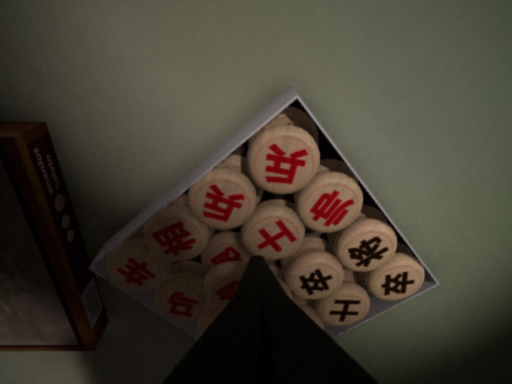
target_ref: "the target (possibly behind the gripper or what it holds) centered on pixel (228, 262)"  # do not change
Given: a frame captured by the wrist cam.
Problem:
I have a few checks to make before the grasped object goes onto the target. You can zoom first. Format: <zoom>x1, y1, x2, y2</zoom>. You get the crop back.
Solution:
<zoom>170, 170, 310, 310</zoom>
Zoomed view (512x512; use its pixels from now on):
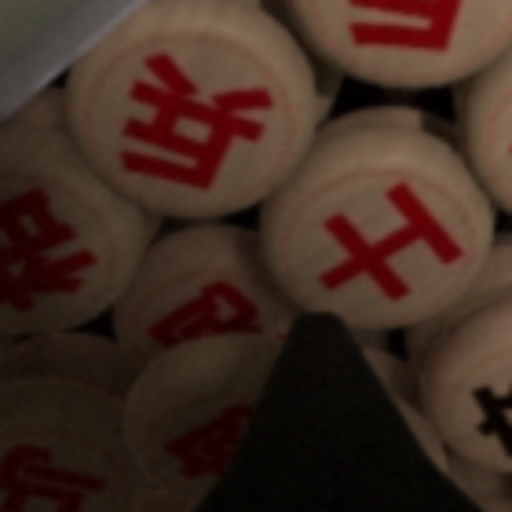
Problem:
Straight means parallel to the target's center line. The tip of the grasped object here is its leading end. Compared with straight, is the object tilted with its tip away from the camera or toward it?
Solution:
It's tilted with its tip toward the camera.
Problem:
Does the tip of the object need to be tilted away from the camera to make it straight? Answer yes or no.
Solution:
yes
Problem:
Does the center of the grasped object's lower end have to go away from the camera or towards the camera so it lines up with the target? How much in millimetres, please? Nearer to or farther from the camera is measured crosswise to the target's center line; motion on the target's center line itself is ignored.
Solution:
0 mm
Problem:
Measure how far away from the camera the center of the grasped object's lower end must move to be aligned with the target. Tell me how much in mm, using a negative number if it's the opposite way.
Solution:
0
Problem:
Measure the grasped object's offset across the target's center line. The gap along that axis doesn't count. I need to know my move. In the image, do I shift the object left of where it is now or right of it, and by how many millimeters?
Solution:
Left of it, 4 mm
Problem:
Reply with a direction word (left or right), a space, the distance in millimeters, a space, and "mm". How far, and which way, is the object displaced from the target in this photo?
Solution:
right 4 mm
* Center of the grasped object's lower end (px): [241, 394]
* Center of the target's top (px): [215, 338]
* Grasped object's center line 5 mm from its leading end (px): [239, 430]
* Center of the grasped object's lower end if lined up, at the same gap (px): [211, 391]
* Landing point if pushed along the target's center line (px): [243, 340]
